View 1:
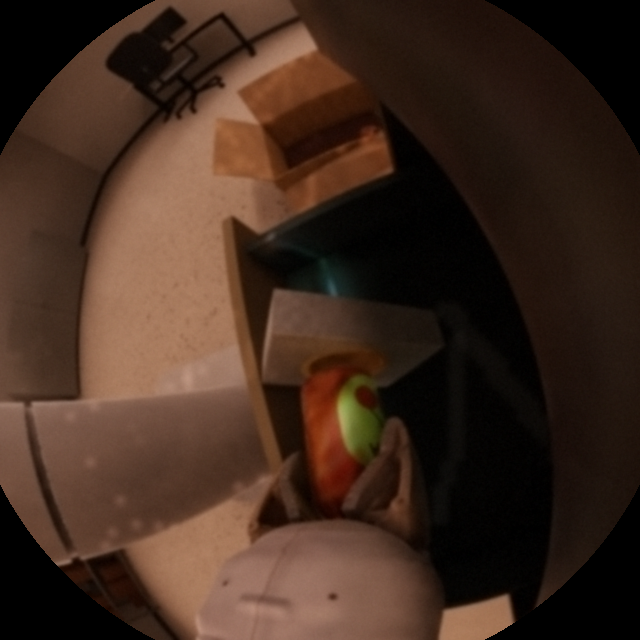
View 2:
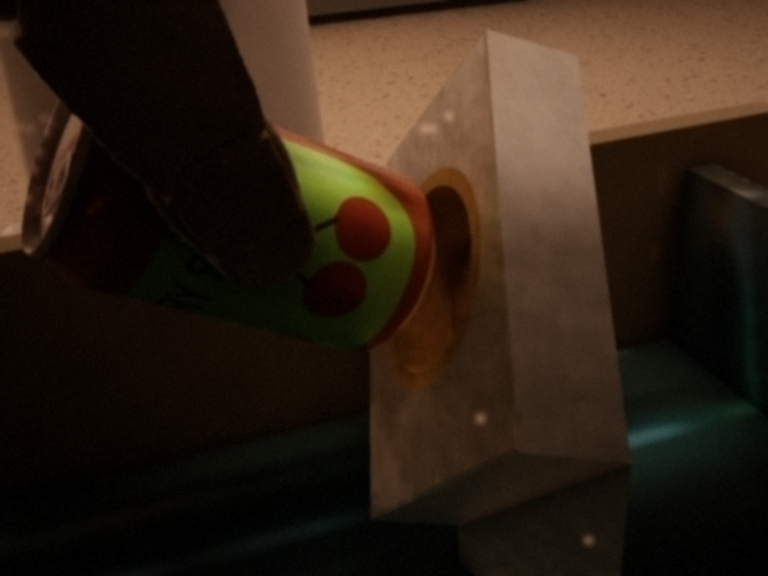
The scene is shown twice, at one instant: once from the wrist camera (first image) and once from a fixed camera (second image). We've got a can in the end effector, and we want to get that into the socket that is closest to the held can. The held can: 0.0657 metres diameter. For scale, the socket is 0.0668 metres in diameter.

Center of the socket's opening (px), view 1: [345, 367]
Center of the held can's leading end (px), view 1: [336, 380]
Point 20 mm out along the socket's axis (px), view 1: [347, 389]
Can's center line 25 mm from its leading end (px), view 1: [341, 404]
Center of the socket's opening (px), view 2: [426, 278]
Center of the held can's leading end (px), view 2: [393, 269]
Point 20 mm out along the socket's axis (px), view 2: [374, 269]
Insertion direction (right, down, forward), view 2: [0.92, 0.15, 0.35]
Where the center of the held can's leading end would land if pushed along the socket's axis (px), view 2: [415, 273]
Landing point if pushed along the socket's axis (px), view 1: [335, 371]
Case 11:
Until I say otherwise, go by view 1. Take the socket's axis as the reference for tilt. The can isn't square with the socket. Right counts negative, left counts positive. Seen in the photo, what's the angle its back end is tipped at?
-5°
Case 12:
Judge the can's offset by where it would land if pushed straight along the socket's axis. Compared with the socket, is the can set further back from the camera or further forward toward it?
Further back
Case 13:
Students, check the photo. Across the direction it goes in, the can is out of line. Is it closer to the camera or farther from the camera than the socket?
Farther
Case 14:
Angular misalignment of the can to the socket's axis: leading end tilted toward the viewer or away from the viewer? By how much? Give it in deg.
13° away
